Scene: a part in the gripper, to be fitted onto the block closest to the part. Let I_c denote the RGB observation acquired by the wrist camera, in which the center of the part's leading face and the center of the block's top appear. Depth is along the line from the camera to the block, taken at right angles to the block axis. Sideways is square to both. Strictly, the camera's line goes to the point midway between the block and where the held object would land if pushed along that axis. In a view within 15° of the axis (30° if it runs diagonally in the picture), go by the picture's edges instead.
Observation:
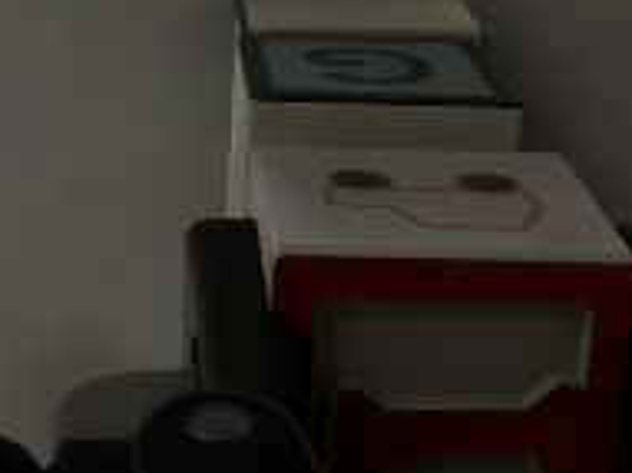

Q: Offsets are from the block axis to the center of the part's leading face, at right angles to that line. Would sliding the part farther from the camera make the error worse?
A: No
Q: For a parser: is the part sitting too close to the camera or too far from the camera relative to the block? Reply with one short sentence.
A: It is too close to the camera.
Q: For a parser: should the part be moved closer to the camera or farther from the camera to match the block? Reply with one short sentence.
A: It should be moved farther from the camera.
